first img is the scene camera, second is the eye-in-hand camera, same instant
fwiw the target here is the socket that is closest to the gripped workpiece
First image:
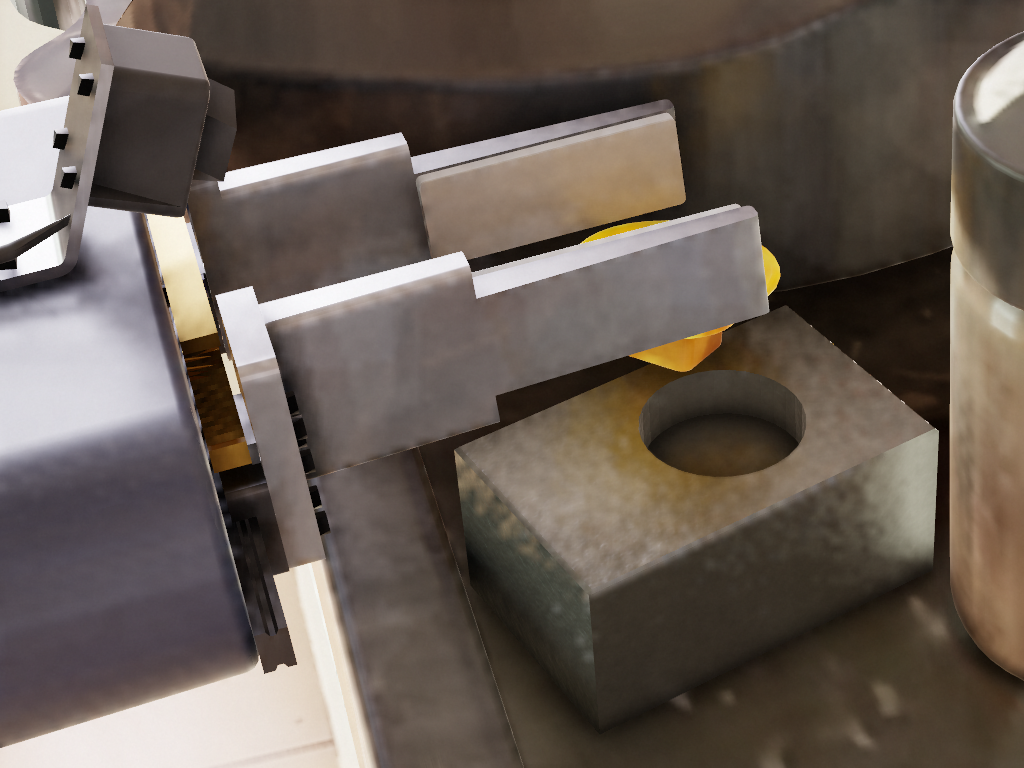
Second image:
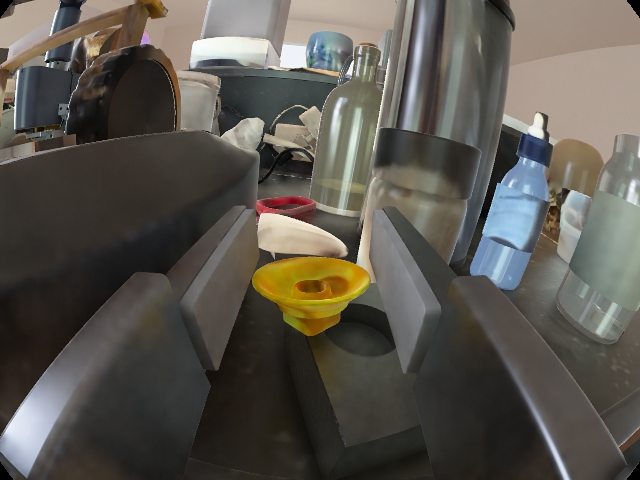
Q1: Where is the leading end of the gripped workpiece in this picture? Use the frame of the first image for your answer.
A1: [670, 348]
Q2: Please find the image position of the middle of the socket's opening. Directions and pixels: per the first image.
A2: [722, 421]
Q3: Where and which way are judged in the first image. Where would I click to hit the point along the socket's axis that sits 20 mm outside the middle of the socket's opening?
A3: [719, 332]
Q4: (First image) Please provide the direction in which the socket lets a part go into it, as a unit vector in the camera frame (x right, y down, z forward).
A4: [0.08, 0.78, 0.62]
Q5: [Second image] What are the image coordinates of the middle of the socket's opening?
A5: [362, 327]
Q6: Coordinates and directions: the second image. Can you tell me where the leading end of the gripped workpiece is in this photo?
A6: [311, 320]
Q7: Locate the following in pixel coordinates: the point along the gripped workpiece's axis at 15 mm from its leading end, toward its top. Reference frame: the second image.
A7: [311, 280]
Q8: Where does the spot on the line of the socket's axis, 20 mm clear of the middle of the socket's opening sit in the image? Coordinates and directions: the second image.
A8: [376, 281]
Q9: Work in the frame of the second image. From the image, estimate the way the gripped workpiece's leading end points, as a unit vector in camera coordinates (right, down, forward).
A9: [-0.01, 0.97, 0.25]
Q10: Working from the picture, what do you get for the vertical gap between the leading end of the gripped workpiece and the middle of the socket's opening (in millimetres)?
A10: 3.6 mm
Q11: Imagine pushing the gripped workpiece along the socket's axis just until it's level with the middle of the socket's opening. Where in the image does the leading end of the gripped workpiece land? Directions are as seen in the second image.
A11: [310, 328]
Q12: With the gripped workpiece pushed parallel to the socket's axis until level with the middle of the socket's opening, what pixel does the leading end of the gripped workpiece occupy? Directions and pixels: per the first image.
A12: [670, 363]
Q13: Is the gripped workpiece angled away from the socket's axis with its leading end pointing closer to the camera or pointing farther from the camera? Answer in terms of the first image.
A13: Closer
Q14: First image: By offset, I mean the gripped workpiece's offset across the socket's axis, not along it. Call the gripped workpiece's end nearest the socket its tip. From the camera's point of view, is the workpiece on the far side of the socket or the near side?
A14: The far side
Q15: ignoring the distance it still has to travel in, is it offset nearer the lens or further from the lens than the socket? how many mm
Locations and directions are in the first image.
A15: further from the lens, 17.2 mm
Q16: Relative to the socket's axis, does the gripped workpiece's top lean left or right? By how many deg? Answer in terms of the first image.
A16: Right, 6°
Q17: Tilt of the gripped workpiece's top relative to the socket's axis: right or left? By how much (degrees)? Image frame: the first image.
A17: Right, 6°
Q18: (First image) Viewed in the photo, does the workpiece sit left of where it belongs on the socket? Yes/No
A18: Yes
